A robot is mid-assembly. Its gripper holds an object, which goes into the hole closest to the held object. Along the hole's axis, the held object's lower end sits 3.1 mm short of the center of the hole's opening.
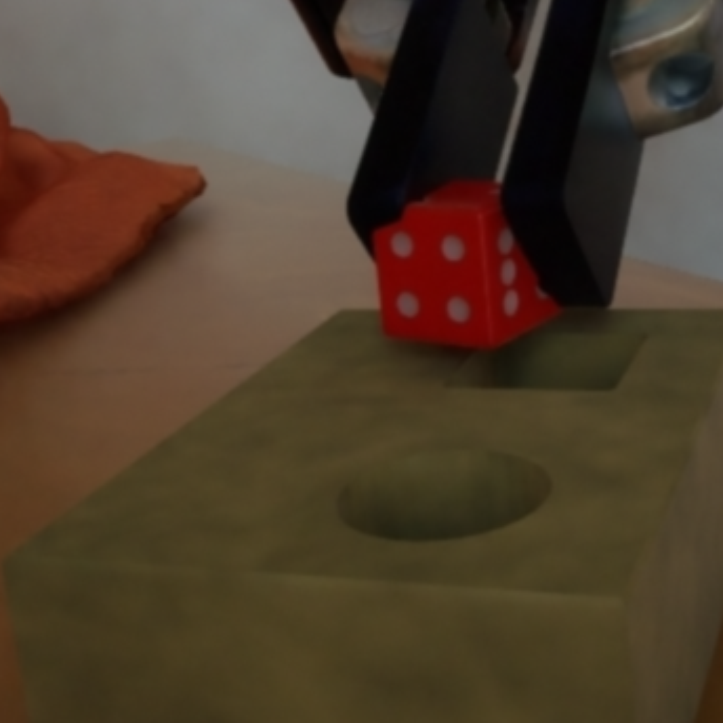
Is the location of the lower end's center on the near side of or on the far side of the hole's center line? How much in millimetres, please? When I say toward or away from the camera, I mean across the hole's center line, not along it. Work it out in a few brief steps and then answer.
Lower end at (474, 325), hole at (548, 359)
Gap along the axis ≈ 3.1 mm
Pushed straight in, it lands at (476, 351)
Its miss has a component of 14.9 px to the far side
Scale that way ≈ 2.76 px/mm
Offset = 14.9 / 2.76 = 5.4 mm
So: 5.4 mm to the far side
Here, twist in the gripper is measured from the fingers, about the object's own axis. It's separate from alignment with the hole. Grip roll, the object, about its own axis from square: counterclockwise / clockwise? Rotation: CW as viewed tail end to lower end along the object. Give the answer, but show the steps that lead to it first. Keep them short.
Across its lower end, its midline runs from (420, 319) to (531, 331)
Square in the fingers, that would run from (413, 323) to (538, 327)
So it's rolled about 12° clockwise
So: Clockwise
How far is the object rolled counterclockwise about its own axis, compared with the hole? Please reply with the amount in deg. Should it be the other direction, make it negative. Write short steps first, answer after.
Across its lower end, its midline runs from (420, 319) to (531, 331)
Matched to the hole, that would run from (411, 324) to (539, 326)
So it's rolled about 16° clockwise
So: -16
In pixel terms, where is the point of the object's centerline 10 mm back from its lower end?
(466, 241)
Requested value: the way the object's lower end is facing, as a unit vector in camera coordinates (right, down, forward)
[0.09, 0.98, 0.19]
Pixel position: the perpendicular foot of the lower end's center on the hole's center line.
(546, 332)
